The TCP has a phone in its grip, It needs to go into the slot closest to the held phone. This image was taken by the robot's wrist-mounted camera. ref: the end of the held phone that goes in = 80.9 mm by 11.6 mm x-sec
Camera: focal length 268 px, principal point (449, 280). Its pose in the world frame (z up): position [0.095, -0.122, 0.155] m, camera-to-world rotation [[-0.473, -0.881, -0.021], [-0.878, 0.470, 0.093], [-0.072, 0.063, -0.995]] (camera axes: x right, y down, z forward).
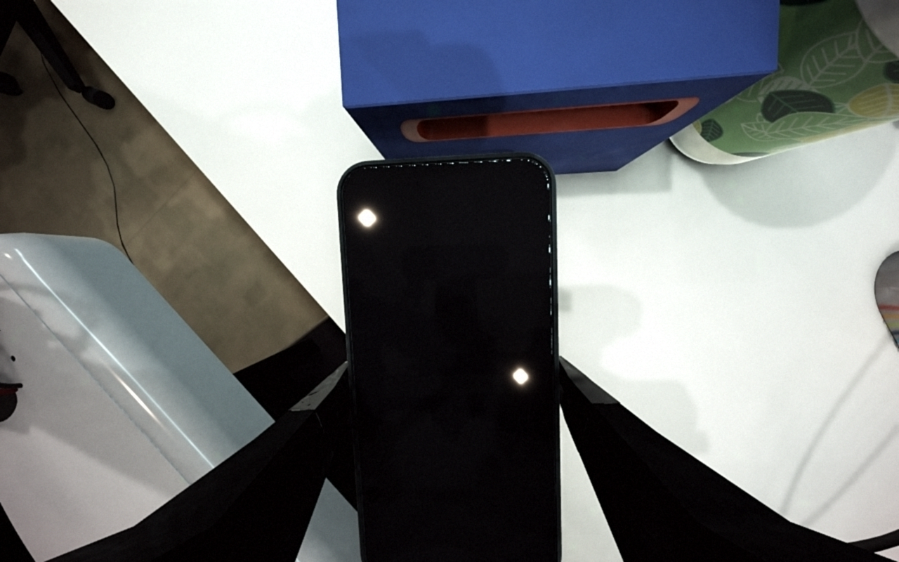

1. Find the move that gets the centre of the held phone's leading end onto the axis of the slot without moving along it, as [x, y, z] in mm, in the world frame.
[-14.7, -30.0, 5.7]
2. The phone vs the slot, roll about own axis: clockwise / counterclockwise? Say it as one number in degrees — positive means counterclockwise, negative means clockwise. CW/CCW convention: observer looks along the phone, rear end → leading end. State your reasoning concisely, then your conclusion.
Across its leading end, its midline runs from (355, 163) to (534, 153)
Matched to the slot, that would run from (356, 164) to (534, 152)
So it's rolled about 2° clockwise
So: -2
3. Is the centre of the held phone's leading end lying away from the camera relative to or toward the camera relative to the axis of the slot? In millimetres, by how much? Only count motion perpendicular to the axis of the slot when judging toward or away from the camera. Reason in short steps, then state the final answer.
Leading end at (443, 158), slot at (538, 122)
Gap along the axis ≈ 7.6 mm
Pushed straight in, it lands at (442, 137)
Its miss has a component of 3.8 px away from the camera
Scale that way ≈ 1.38 px/mm
Offset = 3.8 / 1.38 = 2.8 mm
So: 2.8 mm away
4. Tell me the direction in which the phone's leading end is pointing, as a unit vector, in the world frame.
[0.90, -0.44, 0.00]
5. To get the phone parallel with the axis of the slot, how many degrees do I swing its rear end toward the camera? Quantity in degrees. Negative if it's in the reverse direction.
0
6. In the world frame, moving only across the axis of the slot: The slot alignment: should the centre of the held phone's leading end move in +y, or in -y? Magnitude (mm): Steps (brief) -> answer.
Move right ≈ 33.8 mm, along [-0.44, -0.89, 0.09]
Move away from the camera ≈ -2.8 mm, along [-0.04, -0.08, -1.00]
y: 33.8 × -0.89 + -2.8 × -0.08 = -29.9 mm
So: 29.9 mm -y
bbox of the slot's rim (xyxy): [418, 101, 673, 139]
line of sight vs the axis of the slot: 65 degrees
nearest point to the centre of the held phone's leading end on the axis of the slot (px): (539, 145)
